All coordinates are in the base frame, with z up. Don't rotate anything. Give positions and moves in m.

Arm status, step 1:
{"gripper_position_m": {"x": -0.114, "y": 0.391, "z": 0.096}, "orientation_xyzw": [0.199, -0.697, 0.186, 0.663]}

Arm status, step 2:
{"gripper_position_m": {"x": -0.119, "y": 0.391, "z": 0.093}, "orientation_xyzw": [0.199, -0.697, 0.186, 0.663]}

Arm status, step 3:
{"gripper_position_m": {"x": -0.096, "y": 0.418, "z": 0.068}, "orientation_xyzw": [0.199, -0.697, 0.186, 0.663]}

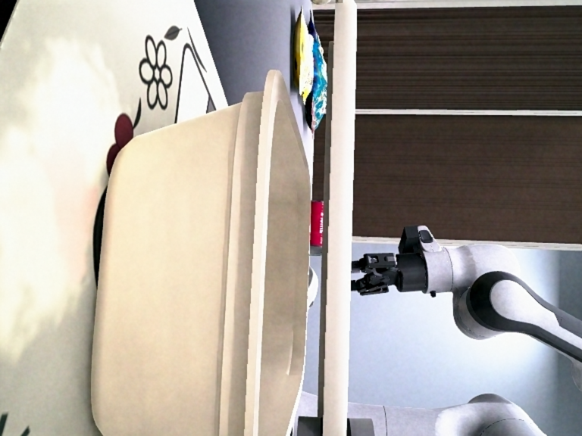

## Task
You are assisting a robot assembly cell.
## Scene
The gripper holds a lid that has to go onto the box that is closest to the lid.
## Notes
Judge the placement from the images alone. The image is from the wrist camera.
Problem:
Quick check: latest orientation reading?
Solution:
[0.199, -0.697, 0.186, 0.663]
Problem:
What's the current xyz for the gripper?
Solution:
{"x": -0.096, "y": 0.418, "z": 0.068}
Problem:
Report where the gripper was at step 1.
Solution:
{"x": -0.114, "y": 0.391, "z": 0.096}
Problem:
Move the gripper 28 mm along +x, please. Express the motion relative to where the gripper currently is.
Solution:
{"x": 0.028, "y": 0.000, "z": 0.000}
